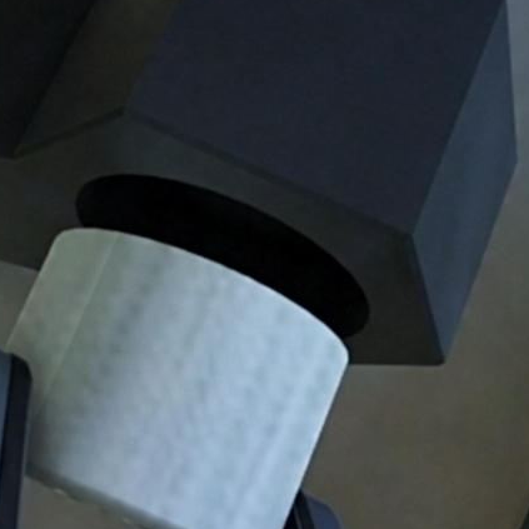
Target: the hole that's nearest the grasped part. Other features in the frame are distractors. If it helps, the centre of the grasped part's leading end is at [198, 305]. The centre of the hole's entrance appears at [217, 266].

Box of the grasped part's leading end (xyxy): [55, 228, 346, 371]
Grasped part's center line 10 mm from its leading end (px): [151, 415]
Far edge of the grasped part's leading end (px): [184, 335]
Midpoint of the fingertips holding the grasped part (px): [94, 498]
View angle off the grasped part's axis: 76°
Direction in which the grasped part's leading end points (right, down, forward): [0.39, -0.90, 0.19]
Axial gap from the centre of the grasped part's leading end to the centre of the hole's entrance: 7.5 mm
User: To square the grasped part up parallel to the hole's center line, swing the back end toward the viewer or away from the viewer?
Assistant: Toward
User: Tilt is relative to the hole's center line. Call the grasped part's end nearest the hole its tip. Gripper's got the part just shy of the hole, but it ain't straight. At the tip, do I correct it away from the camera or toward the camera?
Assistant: Away
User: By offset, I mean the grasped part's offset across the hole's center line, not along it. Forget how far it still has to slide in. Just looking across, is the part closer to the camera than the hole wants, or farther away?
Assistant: closer
